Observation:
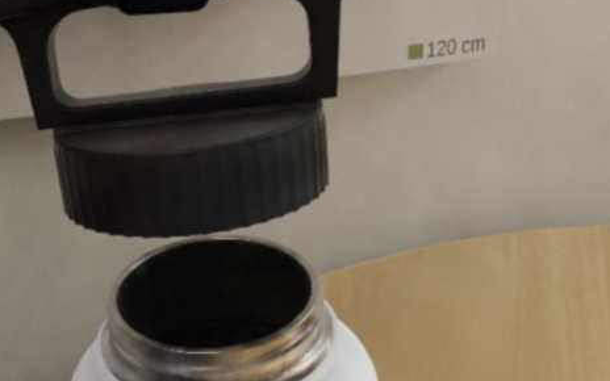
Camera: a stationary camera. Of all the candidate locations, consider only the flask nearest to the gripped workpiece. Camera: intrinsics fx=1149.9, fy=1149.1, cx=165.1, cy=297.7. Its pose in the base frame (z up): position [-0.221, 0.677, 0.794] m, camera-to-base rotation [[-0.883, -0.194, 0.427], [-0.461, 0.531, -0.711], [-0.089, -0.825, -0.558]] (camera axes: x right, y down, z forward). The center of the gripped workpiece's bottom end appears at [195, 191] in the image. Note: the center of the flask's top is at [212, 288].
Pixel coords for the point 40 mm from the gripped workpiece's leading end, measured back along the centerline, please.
[177, 35]
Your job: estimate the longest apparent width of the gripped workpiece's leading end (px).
267 px
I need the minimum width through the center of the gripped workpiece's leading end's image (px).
81 px
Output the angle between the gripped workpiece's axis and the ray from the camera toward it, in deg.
72°
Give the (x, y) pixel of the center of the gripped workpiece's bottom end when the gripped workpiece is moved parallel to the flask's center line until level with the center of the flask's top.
[204, 287]
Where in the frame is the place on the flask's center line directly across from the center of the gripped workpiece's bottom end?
[204, 192]
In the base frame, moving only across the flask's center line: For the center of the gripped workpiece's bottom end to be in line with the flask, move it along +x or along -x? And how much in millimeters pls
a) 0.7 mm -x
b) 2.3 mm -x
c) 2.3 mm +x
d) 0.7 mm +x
b
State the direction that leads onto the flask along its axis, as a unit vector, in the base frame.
[0.00, 0.00, -1.00]
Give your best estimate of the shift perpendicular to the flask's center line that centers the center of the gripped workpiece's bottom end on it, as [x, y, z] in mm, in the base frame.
[-2.3, -0.5, 0.0]
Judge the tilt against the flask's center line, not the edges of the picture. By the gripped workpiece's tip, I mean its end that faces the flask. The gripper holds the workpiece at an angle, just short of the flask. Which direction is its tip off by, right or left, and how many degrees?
Right, 2 degrees
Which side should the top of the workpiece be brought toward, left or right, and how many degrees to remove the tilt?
Right, 2°
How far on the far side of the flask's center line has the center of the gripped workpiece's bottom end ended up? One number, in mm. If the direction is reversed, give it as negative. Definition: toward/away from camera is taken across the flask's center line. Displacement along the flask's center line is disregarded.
0.7
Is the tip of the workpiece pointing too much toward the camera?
Yes
